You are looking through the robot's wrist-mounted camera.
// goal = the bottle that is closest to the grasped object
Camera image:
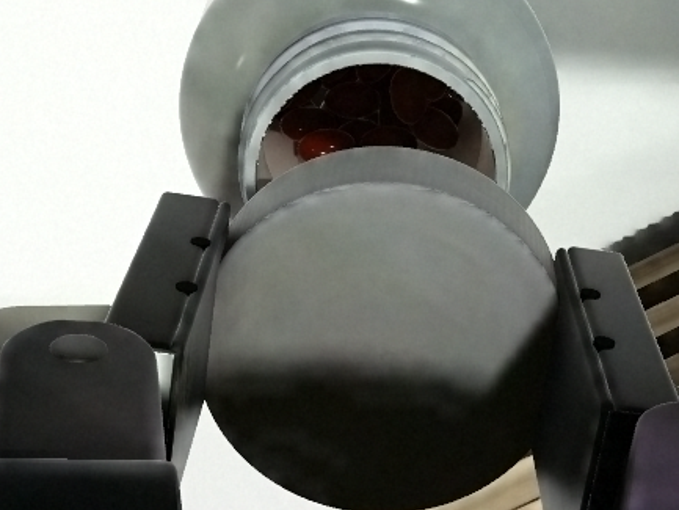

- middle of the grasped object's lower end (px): x=384, y=313
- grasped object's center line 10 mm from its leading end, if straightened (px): x=387, y=355
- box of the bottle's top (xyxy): [243, 51, 507, 299]
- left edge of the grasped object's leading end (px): x=207, y=323
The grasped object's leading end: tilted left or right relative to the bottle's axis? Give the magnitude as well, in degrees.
3° right
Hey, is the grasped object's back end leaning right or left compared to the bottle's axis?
left
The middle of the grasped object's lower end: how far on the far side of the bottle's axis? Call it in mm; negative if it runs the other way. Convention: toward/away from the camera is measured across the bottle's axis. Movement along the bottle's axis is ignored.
5
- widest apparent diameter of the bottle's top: 266 px
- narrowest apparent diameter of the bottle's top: 247 px
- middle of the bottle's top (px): x=376, y=179
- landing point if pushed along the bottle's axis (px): x=377, y=218
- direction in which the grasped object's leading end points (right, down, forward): [-0.02, -0.40, 0.92]
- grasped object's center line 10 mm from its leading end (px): x=382, y=355
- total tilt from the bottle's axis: 3°
